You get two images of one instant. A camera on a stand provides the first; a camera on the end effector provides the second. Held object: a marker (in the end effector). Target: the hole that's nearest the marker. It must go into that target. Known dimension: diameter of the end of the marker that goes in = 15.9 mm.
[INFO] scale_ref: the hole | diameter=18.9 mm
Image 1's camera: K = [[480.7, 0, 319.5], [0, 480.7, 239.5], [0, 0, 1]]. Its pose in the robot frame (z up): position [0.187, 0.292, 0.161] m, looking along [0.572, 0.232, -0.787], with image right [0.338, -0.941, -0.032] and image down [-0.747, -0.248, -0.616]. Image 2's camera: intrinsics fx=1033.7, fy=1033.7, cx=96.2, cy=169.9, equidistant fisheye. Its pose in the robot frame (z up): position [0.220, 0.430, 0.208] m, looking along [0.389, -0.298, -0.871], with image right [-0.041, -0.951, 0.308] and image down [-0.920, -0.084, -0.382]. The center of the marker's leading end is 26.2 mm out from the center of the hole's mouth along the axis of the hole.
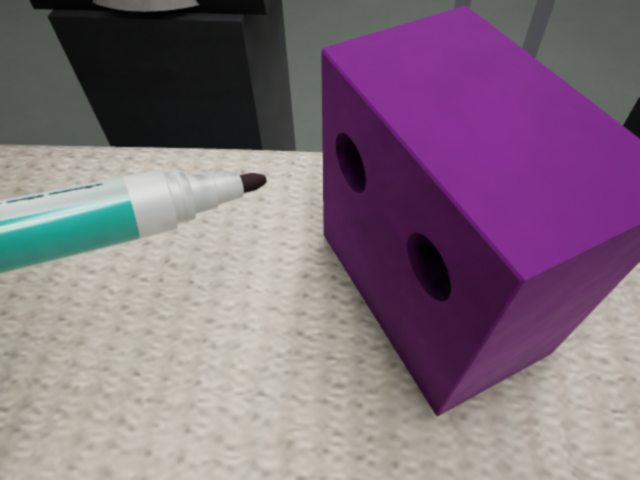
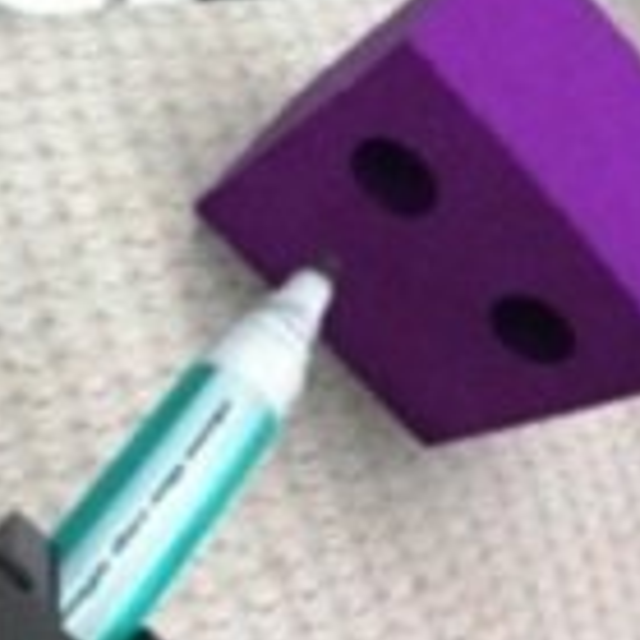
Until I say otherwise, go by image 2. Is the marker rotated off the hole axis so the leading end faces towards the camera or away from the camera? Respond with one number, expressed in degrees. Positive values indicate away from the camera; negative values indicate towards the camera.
10
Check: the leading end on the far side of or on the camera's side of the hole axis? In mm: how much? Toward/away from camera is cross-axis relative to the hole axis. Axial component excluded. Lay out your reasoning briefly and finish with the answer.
Image 2: leading end at (331, 258), hole at (393, 178)
Image 1: leading end at (265, 178), hole at (350, 163)
Let g be the gap along the axis, d the offset away from image 2's camera, and s the offset to the right in image 2
s ≈ 0.0 mm
In image 2 it looks 16.9 mm out along the axis: 0.77 g + 0.64 d = 16.9
In image 1 it looks -4.1 mm across the axis (down is positive): 0.82 d + 0.58 s = -4.1
Solving: g = 26.1 mm, d = -5.0 mm
Final answer: camera's side, 5.0 mm
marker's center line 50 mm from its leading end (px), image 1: (70, 221)
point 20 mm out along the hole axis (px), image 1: (289, 186)
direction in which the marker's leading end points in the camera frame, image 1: [0.88, -0.25, 0.39]
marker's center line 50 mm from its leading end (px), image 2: (178, 471)
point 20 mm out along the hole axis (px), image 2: (339, 248)
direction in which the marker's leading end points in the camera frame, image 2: [0.56, -0.53, 0.64]
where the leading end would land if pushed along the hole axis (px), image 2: (404, 164)
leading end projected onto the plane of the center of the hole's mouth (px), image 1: (348, 148)
